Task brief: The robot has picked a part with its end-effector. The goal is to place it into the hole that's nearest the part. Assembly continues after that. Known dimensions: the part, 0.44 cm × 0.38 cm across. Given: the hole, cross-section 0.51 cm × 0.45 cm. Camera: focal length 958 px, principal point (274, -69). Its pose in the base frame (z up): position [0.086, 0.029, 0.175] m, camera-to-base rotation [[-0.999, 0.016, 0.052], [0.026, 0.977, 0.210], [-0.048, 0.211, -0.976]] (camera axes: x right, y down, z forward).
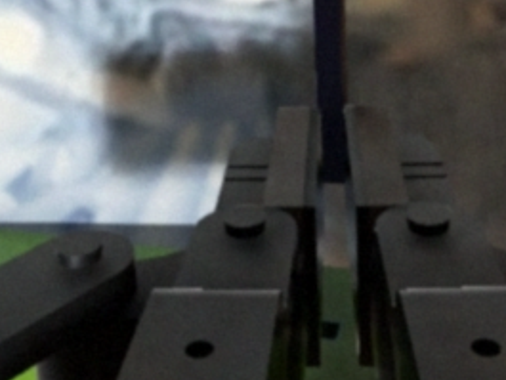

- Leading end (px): (333, 179)
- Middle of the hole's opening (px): (322, 329)
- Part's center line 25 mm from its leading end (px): (329, 29)
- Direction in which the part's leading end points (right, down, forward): [0.04, 0.98, 0.20]
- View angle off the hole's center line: 55 deg
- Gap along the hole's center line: 25 mm
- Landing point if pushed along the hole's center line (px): (335, 319)
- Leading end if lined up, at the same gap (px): (320, 186)

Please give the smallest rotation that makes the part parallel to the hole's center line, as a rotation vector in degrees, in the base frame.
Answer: [-1, 0, -1]

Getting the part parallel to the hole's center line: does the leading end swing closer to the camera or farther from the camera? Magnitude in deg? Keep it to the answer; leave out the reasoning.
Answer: Farther, 1 deg

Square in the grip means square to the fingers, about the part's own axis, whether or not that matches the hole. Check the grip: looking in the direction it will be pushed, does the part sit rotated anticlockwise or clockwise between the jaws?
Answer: It sits rotated clockwise between the jaws.

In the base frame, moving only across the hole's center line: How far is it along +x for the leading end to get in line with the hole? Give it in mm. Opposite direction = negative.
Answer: 2

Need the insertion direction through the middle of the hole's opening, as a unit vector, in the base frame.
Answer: [0.00, 1.00, 0.00]

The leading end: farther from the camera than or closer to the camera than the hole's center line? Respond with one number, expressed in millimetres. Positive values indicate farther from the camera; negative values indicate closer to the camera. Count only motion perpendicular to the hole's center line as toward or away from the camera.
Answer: 3
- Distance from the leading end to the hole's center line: 3 mm
